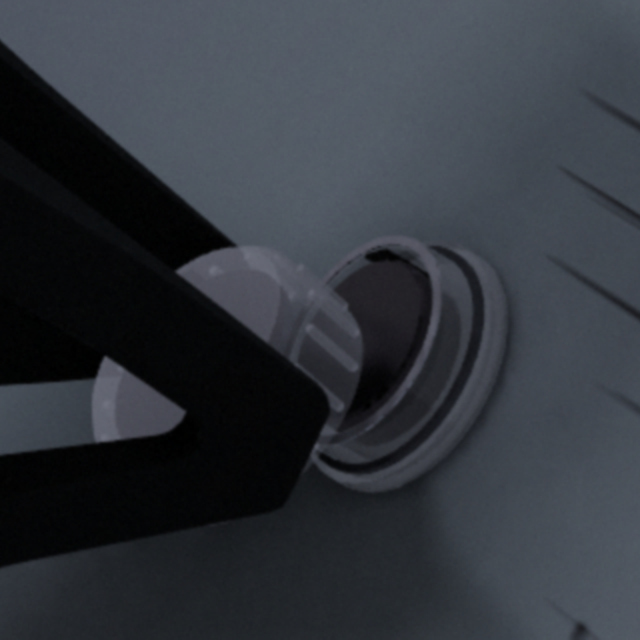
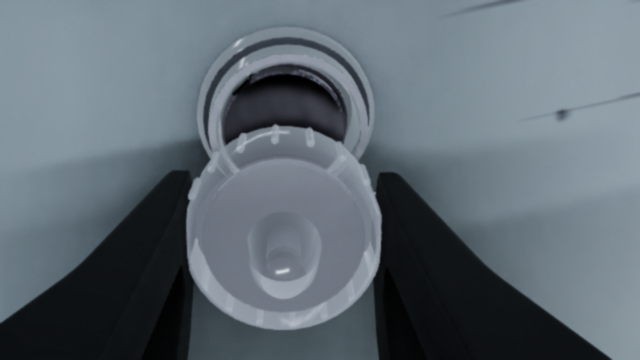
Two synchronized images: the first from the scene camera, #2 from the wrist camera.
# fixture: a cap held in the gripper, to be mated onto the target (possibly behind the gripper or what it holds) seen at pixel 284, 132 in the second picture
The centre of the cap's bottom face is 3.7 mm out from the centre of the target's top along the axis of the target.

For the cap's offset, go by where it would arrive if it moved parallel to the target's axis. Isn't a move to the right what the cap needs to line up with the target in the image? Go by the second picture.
Yes
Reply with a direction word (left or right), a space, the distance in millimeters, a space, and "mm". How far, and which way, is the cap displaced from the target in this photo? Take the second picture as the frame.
left 2 mm
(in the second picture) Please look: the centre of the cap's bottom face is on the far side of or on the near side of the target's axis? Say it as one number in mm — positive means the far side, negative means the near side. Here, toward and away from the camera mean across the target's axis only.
13
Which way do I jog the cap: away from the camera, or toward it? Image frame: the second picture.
toward
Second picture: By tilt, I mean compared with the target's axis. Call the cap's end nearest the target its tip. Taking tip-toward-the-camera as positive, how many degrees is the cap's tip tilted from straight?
-9 degrees
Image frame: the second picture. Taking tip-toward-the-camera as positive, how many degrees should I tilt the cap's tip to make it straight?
9 degrees
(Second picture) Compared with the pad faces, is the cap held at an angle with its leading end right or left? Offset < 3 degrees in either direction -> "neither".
neither
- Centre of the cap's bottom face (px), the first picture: (257, 411)
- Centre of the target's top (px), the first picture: (354, 337)
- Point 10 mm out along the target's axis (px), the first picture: (290, 299)
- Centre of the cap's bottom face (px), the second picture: (284, 215)
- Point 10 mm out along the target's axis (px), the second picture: (288, 159)
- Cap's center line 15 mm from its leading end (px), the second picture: (283, 252)
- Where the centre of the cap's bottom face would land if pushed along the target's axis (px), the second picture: (282, 204)
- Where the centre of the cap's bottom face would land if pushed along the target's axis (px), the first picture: (281, 424)
